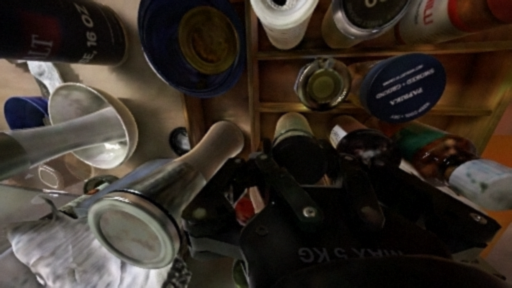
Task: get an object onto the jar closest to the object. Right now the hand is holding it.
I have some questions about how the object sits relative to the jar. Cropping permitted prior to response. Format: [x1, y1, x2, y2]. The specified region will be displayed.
[260, 110, 360, 210]
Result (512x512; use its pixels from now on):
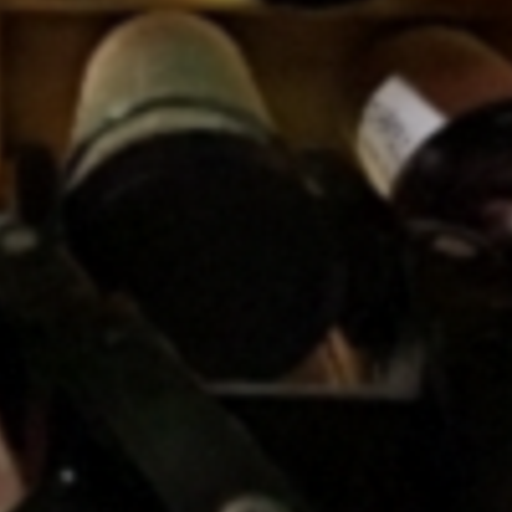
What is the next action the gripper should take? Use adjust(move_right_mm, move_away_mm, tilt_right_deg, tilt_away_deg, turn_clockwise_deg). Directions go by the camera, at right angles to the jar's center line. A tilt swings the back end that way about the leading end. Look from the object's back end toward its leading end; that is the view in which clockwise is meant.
adjust(-0.6, -0.4, -8, -7, 0)
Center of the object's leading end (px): (184, 255)
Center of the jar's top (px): (179, 234)
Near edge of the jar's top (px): (167, 122)
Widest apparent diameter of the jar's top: 238 px
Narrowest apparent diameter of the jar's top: 209 px
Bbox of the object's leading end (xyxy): [45, 128, 327, 364]
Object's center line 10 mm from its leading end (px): (196, 287)
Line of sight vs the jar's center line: 25°
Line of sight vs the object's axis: 35°
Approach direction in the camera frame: [0.17, -0.36, 0.92]
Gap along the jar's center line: 8.1 mm
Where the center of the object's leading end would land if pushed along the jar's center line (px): (182, 235)
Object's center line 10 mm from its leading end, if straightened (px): (187, 282)
